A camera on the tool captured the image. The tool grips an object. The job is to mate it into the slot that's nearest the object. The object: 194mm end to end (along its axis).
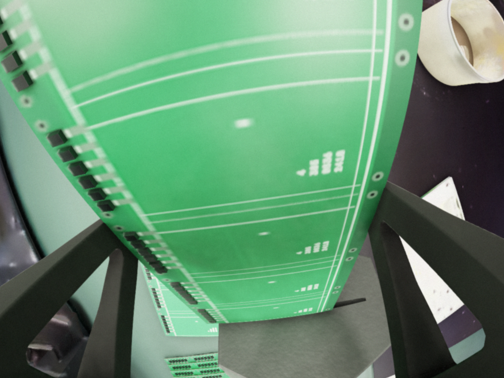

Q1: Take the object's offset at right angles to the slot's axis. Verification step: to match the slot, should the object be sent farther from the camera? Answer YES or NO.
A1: YES
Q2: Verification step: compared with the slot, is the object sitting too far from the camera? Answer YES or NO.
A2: NO
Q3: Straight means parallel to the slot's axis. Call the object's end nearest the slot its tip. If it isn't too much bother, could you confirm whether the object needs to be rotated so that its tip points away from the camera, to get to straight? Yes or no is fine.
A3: No
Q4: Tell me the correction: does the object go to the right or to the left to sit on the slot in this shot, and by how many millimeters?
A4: To the right, 22.5 millimeters
